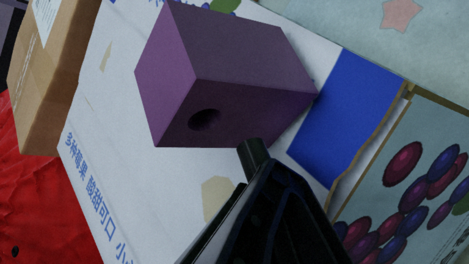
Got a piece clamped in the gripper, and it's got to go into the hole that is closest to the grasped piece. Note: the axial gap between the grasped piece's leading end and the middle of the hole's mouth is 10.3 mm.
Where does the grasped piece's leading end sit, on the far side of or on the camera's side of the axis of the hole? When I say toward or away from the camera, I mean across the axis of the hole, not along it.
Far side

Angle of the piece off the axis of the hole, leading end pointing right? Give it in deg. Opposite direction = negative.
+1

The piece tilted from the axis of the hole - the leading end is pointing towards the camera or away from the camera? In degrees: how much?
0 degrees

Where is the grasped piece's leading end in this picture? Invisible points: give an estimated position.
(249, 145)

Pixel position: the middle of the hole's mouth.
(204, 120)

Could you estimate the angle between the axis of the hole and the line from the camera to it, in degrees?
56 degrees

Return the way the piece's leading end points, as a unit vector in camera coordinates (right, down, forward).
[-0.31, -0.80, 0.51]

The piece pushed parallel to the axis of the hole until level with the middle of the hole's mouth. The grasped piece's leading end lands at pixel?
(238, 120)
